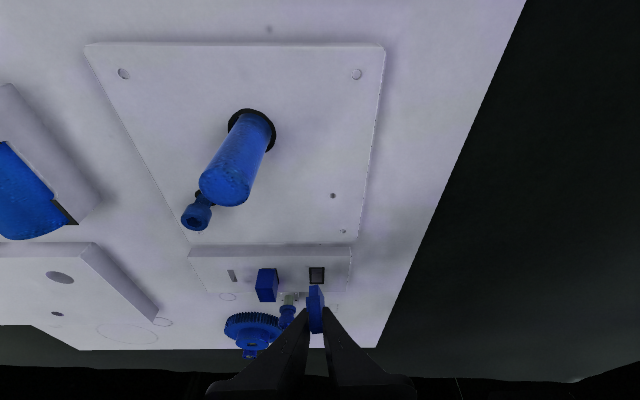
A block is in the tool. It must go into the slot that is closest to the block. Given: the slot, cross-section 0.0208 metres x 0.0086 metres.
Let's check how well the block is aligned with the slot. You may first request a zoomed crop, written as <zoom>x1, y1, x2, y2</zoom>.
<zoom>260, 250, 370, 360</zoom>
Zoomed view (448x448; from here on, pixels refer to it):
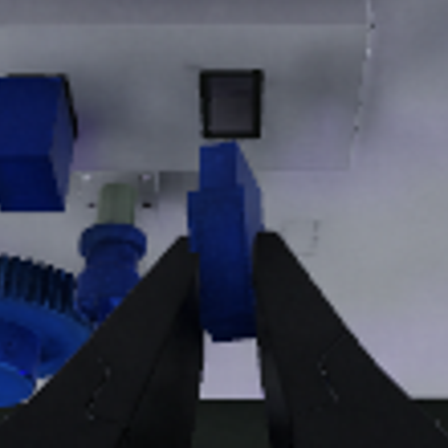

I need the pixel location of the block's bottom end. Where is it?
[232, 170]

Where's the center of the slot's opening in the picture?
[231, 106]

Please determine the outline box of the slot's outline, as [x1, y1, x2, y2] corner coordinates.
[207, 75, 254, 135]

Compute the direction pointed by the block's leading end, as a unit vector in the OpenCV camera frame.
[-0.01, -0.64, 0.77]

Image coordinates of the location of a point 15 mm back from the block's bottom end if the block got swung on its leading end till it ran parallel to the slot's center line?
[232, 256]

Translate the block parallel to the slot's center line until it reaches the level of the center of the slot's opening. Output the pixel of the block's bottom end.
[232, 98]

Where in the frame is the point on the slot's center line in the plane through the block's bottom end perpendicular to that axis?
[231, 178]

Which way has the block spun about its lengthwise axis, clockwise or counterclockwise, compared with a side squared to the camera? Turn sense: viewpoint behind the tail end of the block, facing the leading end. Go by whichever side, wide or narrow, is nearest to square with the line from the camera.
counterclockwise

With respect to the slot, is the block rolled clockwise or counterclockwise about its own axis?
counterclockwise

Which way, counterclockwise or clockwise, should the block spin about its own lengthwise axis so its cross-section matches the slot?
clockwise

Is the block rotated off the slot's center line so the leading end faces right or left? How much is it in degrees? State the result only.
0°

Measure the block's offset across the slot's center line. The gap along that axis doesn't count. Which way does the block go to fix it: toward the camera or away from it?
Away from the camera, 2.9 mm.

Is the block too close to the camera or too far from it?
Too close

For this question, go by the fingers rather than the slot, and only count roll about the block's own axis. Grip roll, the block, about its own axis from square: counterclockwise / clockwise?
counterclockwise

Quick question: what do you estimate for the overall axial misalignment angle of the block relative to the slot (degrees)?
1
